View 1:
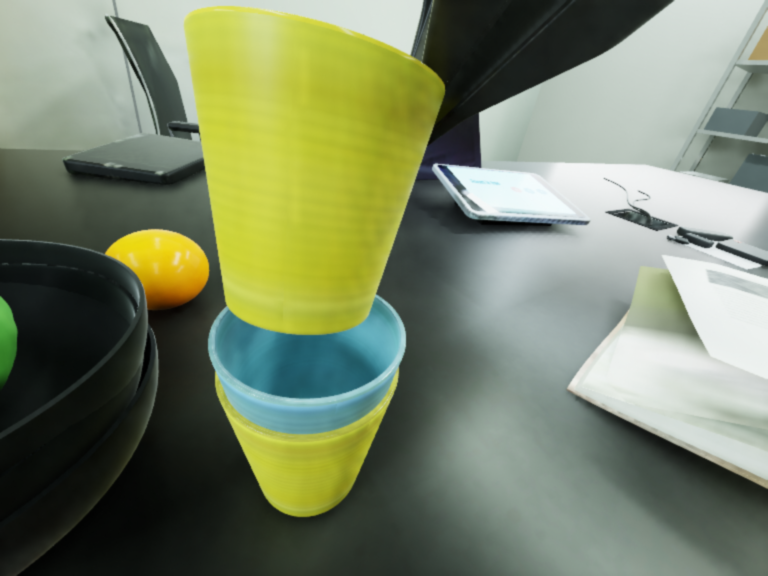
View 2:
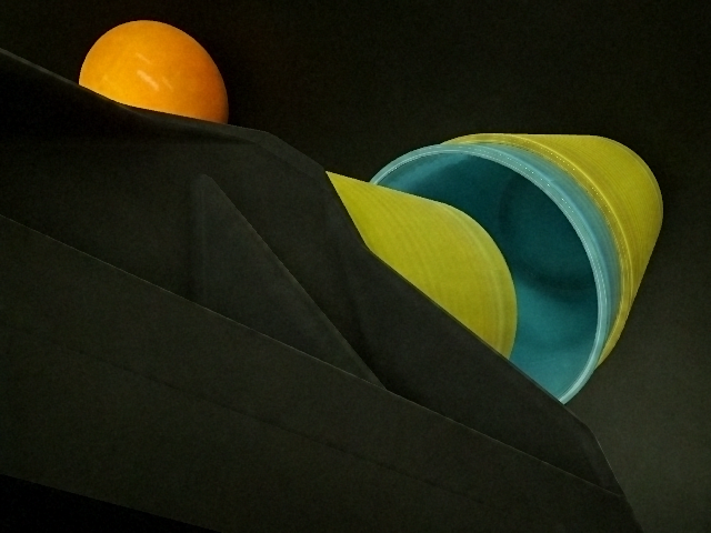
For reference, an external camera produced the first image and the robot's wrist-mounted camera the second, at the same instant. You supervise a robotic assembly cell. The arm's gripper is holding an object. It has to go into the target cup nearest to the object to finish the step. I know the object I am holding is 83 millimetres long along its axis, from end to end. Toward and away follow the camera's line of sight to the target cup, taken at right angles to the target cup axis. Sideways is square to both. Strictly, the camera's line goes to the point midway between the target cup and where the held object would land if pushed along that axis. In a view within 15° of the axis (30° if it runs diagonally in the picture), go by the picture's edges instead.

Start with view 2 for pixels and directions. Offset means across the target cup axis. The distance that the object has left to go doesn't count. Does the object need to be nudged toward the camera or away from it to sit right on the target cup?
Toward it
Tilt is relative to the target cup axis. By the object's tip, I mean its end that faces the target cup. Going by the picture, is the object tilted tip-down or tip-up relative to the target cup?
tip-down
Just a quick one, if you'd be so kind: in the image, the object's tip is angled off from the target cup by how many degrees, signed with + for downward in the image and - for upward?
+12°
